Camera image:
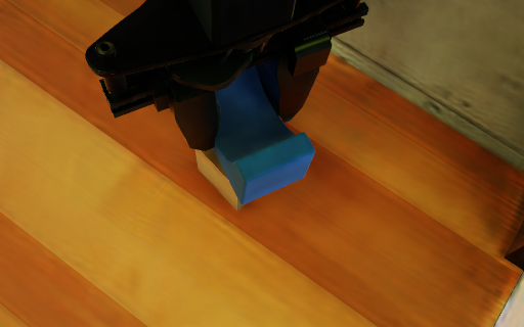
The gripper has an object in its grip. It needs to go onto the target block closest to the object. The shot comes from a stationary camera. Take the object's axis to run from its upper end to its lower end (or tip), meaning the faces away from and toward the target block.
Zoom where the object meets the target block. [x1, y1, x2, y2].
[110, 40, 300, 230]
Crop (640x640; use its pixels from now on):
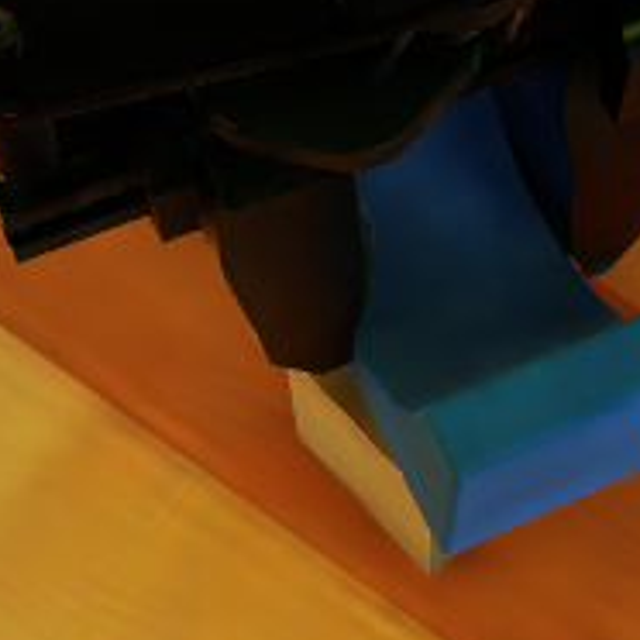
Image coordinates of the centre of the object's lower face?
[445, 311]
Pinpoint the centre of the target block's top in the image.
[437, 359]
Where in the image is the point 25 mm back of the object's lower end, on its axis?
[460, 219]
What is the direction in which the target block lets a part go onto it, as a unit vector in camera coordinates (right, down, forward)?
[-0.04, 0.38, 0.92]
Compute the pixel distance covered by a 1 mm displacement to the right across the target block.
7.6
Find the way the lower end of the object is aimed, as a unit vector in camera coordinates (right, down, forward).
[-0.10, 0.37, 0.92]
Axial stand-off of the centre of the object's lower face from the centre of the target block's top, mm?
9.2 mm
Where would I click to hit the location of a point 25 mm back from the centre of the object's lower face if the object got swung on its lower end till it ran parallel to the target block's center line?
[447, 218]
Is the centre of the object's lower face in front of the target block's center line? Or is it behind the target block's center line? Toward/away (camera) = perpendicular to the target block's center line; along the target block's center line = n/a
Behind
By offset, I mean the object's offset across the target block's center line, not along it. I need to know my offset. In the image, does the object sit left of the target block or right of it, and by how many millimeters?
Right of it, 0.9 mm
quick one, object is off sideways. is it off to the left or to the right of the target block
to the right
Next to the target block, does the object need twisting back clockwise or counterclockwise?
counterclockwise
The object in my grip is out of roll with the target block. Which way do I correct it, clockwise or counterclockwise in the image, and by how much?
Counterclockwise, by 16°.
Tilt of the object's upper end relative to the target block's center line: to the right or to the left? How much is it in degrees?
Right, 3 degrees
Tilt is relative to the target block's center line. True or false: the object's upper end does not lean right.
false
